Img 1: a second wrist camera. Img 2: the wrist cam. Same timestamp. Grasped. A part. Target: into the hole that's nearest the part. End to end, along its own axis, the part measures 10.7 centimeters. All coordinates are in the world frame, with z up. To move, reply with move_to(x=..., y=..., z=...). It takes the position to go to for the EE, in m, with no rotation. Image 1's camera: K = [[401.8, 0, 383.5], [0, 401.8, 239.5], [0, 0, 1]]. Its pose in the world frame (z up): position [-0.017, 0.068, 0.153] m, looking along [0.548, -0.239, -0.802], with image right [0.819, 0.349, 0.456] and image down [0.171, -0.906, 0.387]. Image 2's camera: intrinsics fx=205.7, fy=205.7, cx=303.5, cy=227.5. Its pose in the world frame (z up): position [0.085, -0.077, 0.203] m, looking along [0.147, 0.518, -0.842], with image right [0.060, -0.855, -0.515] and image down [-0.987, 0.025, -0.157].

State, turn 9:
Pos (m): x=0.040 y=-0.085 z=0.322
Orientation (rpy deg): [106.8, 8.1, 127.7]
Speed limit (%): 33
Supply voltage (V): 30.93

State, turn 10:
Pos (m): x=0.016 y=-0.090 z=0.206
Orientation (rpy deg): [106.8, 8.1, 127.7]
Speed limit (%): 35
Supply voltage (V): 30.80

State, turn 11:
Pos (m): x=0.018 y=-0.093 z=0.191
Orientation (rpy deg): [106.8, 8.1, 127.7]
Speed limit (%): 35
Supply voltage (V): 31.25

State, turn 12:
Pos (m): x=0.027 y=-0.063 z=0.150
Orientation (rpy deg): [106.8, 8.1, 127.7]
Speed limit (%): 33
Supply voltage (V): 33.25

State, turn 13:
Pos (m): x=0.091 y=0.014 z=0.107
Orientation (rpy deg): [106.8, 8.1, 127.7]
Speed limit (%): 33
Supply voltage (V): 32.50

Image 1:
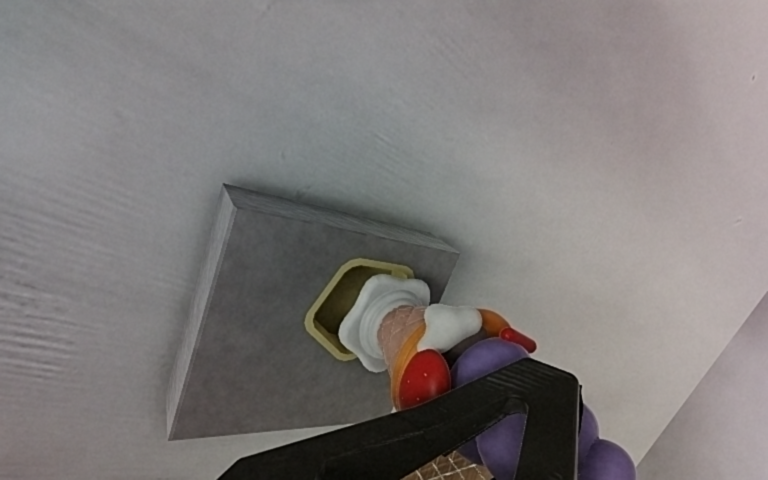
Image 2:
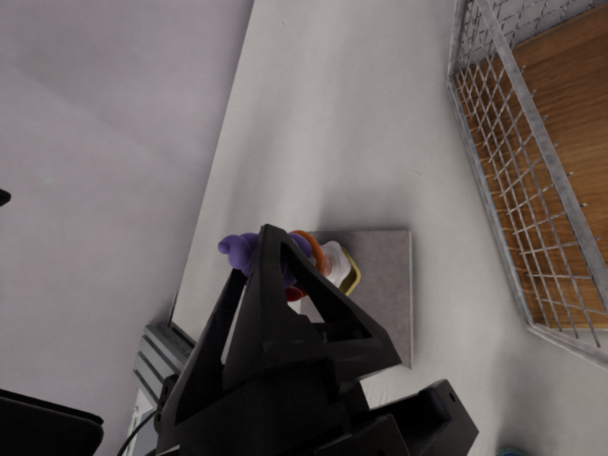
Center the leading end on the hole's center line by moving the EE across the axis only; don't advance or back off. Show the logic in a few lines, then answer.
Now at x=0.091 y=0.014 z=0.107
Move by x=-0.007 y=0.000 z=0.000
x: 0.091 - 0.007 = 0.084
y: 0.014 + 0.000 = 0.014
z: 0.107 + 0.000 = 0.107
Final answer: move_to(x=0.084, y=0.014, z=0.107)
